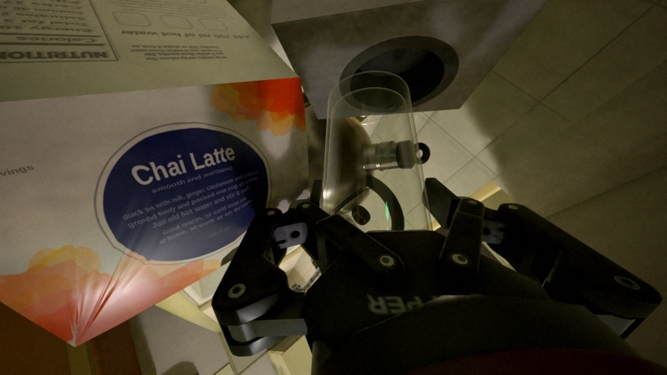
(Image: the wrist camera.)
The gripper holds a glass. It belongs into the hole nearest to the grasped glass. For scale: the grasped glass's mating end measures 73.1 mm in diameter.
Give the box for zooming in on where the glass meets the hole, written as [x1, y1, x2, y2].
[210, 0, 520, 310]
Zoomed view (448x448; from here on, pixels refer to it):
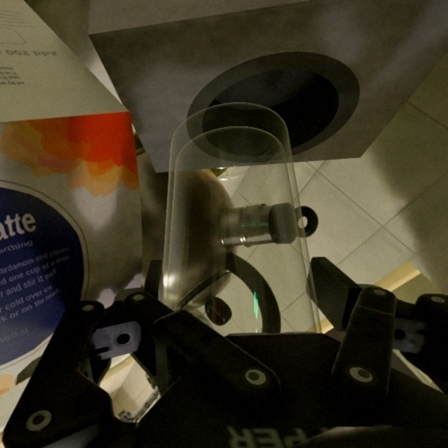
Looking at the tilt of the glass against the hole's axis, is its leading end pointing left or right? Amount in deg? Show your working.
Leading end at [227, 139]
50 mm back along its center line: [231, 218]
If it were straight, that would be at [228, 218]
The difference has a component of 2.6 px right
At about 1.75 px/mm, that's 2.6 / 1.75 = 1.5 mm
Its rear end leans asin(1.5 / 50) = 2° that way, so its leading end points left
Final answer: Left, 2°
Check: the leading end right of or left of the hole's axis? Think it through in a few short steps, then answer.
Leading end at [227, 139], hole at [266, 121]
Gap along the axis ≈ 6.4 mm
Pushed straight in, it lands at [226, 130]
Its miss has a component of 40.0 px left
Scale that way ≈ 1.73 px/mm
Offset = 40.0 / 1.73 = 23.1 mm
Final answer: Left
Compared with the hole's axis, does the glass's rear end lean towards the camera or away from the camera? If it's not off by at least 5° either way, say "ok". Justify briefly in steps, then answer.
If it were straight, the glass would be seen about 58° from end-on
It's seen about 57° from end-on
Its rear end leans 58 - 57 = 1° towards the camera, so its leading end points away from the camera
Final answer: ok
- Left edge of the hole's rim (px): [202, 130]
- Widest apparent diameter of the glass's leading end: 112 px
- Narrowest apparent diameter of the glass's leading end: 65 px
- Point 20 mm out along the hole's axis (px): [267, 153]
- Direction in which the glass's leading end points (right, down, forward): [-0.02, -0.98, 0.17]
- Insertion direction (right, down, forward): [0.01, -0.99, 0.16]
